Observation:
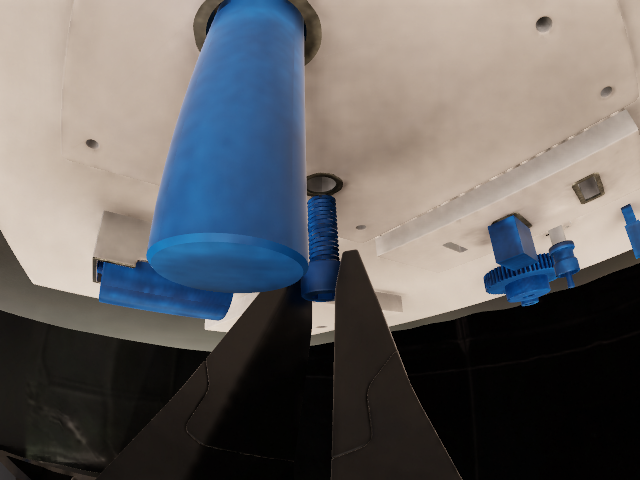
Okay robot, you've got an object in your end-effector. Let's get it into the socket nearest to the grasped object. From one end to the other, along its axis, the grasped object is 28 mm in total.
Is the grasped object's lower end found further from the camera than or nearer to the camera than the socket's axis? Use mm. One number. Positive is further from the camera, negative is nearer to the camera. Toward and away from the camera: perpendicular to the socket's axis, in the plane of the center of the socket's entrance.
4.6

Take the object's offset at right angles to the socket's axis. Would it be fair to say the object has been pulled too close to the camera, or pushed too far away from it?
pushed

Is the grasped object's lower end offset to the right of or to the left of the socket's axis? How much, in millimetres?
right, 0.1 mm

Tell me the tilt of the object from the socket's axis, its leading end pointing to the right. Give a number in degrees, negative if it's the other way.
0.1

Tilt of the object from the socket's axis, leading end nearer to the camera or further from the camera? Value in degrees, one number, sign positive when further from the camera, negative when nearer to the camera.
-0.8
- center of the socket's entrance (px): (320, 185)
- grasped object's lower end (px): (321, 201)
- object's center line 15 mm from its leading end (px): (323, 249)
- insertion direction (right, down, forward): [-0.04, -0.91, 0.41]
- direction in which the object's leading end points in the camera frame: [-0.04, -0.92, 0.39]
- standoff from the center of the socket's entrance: 2.3 mm
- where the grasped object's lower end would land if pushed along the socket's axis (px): (321, 194)
